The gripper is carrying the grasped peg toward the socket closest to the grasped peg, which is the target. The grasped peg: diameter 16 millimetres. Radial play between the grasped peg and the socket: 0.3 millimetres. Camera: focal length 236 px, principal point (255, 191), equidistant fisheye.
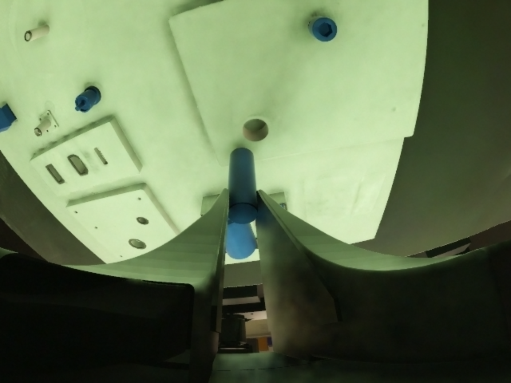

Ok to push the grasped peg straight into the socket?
Not yet. Swing the grasped peg's tail end 3° farther from the camera, pivoting on its leading end. Move the grasped peg 9.6 mm right and 16.3 mm closer to the camera. Then slide it straight in.

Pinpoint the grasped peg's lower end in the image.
(241, 157)

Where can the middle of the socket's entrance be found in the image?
(255, 130)

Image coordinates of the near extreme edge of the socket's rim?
(254, 118)

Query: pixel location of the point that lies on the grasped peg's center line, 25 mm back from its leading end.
(242, 181)

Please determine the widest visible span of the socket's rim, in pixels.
26

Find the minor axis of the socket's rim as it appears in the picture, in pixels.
22

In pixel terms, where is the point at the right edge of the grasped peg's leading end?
(253, 156)

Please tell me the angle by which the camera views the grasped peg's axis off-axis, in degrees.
34

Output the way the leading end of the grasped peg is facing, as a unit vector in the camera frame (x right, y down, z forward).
[-0.05, -0.67, 0.74]

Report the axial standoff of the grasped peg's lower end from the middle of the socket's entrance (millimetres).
6.2

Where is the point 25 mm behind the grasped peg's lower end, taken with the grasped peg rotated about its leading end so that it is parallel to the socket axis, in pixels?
(242, 183)
